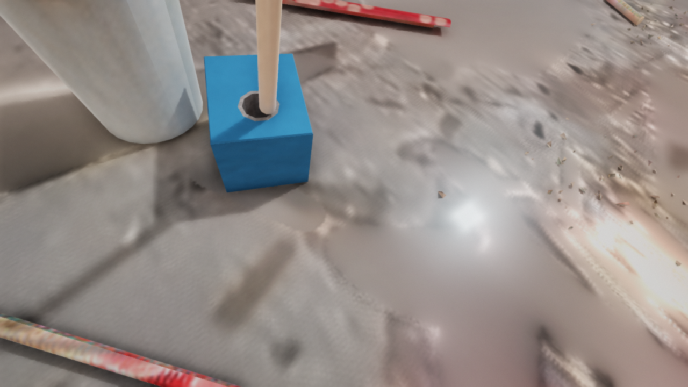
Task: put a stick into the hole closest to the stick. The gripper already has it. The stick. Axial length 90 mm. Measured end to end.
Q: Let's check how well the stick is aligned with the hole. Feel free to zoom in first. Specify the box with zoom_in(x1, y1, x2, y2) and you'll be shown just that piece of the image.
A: zoom_in(200, 0, 370, 170)
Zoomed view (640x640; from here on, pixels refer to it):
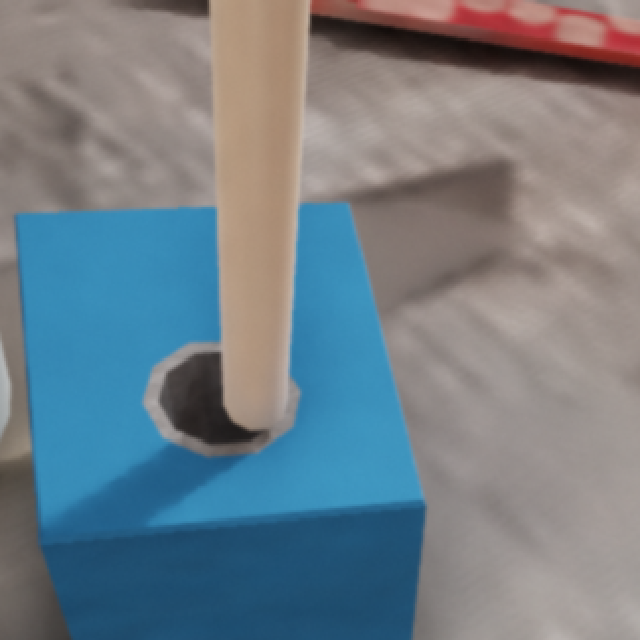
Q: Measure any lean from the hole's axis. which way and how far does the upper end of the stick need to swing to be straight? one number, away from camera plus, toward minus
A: +13.3°
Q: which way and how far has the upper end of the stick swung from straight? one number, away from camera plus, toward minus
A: -13.3°
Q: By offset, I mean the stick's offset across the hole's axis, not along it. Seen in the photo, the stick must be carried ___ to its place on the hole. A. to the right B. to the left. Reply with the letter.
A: B
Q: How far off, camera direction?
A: 3 mm too close to the camera.
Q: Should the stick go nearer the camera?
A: No
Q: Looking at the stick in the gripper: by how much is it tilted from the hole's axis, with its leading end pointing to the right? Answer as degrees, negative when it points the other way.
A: -2.3
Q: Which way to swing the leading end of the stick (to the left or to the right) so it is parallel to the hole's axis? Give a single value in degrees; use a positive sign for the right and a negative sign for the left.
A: 2.3
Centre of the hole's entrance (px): [222, 396]
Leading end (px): [254, 406]
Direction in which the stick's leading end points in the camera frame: [-0.23, 0.27, 0.94]
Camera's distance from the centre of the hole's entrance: 10.5 cm
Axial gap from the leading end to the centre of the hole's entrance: 2 mm
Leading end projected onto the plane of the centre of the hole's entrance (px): [256, 421]
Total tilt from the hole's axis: 13.5°
